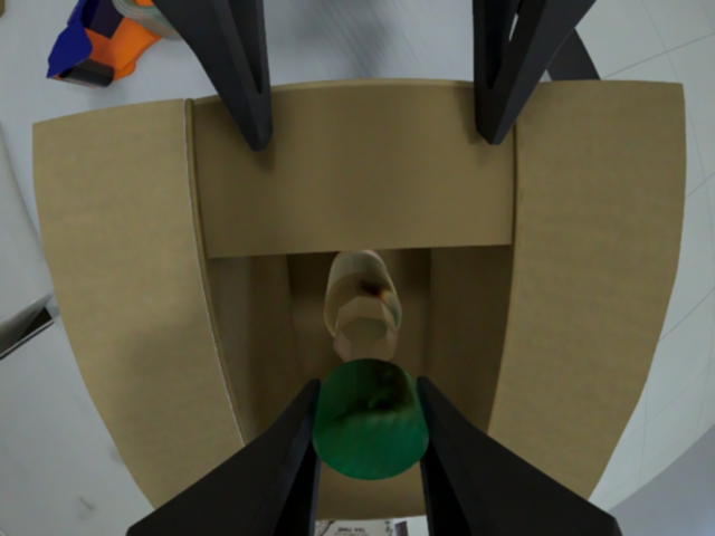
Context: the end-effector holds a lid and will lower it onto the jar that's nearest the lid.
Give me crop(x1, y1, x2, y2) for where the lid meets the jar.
crop(260, 270, 470, 480)
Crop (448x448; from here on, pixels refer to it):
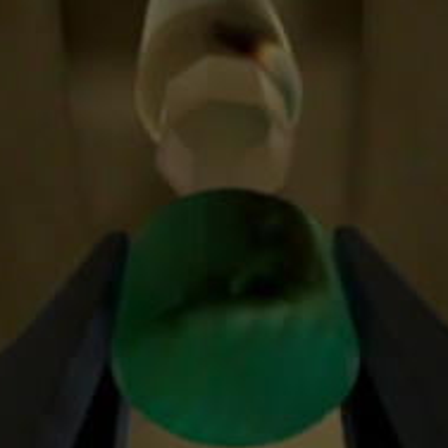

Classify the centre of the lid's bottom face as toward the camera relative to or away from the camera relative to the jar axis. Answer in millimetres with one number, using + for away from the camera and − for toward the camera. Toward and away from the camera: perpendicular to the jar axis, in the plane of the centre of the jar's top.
3.2

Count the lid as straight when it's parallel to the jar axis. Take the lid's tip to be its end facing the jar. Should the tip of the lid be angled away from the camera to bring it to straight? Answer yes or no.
no

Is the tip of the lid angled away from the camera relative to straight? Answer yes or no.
yes

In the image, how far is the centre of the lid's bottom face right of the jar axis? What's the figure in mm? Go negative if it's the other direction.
-0.3
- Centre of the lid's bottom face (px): (230, 276)
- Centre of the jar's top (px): (224, 154)
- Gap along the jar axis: 33.0 mm
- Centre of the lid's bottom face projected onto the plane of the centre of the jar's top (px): (224, 169)
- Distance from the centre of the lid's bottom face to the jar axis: 3.2 mm
